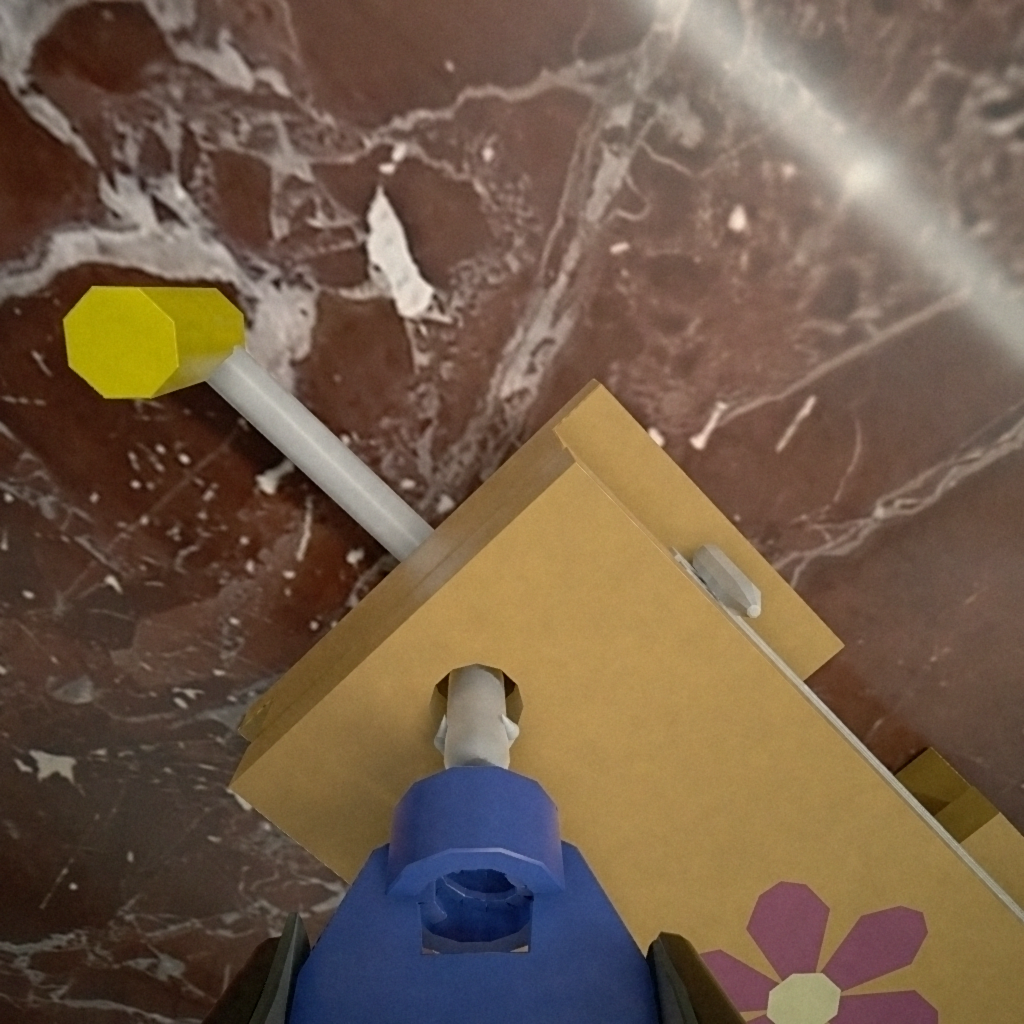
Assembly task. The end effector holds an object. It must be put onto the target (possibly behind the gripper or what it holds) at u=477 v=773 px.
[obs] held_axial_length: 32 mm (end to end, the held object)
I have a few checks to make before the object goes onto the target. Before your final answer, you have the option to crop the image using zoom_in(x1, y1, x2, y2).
zoom_in(270, 564, 730, 1024)
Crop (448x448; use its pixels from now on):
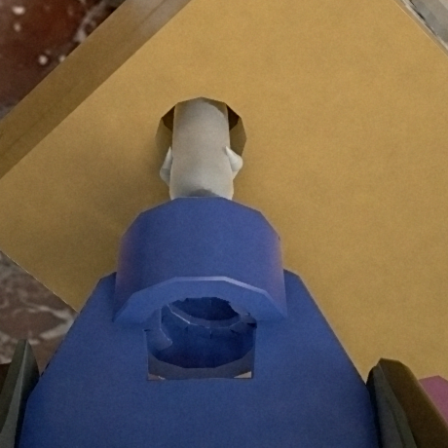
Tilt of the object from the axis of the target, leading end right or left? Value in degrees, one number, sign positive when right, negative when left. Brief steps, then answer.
Leading end at (200, 248)
20 mm back along its center line: (199, 398)
If it were straight, that would be at (201, 362)
The difference has a component of 1.5 px left
At about 9.02 px/mm, that's 1.5 / 9.02 = 0.2 mm
Its back end leans asin(0.2 / 20) = 1° that way, so its leading end points right
Final answer: 1
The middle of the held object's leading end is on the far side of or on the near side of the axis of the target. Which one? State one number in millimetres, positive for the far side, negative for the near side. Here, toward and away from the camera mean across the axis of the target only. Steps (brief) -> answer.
Leading end at (200, 248), target at (201, 204)
Gap along the axis ≈ 6.3 mm
Pushed straight on, it lands at (200, 220)
Its miss has a component of 16.2 px to the far side
Scale that way ≈ 6.21 px/mm
Offset = 16.2 / 6.21 = 2.6 mm
Final answer: 2.6
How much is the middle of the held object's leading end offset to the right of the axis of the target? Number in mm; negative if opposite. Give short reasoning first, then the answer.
Leading end at (200, 248), target at (201, 204)
Gap along the axis ≈ 6.3 mm
Pushed straight on, it lands at (200, 220)
Its miss has a component of 1.5 px left
Scale that way ≈ 7.08 px/mm
Offset = 1.5 / 7.08 = 0.2 mm
Final answer: -0.2
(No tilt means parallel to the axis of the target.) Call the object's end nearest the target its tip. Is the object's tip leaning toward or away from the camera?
It's leaning toward the camera.
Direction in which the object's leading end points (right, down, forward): [-0.03, -0.52, 0.85]
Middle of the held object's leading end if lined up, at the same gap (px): (201, 231)
